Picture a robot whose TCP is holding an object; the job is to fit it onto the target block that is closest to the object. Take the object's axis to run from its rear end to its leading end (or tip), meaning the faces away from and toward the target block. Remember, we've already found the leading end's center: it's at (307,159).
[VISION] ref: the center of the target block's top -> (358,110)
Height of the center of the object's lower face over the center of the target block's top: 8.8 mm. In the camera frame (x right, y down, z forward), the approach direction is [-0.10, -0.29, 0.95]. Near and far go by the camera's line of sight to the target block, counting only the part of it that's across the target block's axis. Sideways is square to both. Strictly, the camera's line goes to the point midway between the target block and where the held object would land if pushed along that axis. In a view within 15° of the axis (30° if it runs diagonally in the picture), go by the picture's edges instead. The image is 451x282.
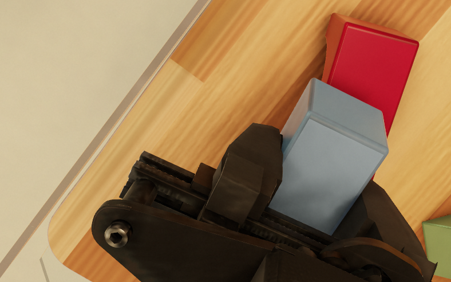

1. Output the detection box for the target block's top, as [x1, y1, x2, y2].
[298, 21, 422, 191]
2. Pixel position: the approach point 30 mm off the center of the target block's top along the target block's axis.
(380,137)
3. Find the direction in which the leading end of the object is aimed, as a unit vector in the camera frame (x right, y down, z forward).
[0.09, -0.45, 0.89]
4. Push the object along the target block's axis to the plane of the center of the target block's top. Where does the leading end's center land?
(304,150)
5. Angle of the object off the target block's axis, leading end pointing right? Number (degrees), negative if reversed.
14.1
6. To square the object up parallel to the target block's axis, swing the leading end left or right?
Left
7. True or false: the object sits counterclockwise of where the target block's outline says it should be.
False.
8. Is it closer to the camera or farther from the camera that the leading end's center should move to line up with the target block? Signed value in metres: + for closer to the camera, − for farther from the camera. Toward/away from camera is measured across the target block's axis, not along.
0.0032
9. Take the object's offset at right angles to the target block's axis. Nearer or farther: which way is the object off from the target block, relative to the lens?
Farther
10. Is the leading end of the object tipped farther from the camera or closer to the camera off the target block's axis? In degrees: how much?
Closer, 3.2°
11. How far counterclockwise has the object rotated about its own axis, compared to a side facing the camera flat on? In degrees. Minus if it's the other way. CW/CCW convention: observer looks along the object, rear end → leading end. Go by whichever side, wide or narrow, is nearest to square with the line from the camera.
-22.2
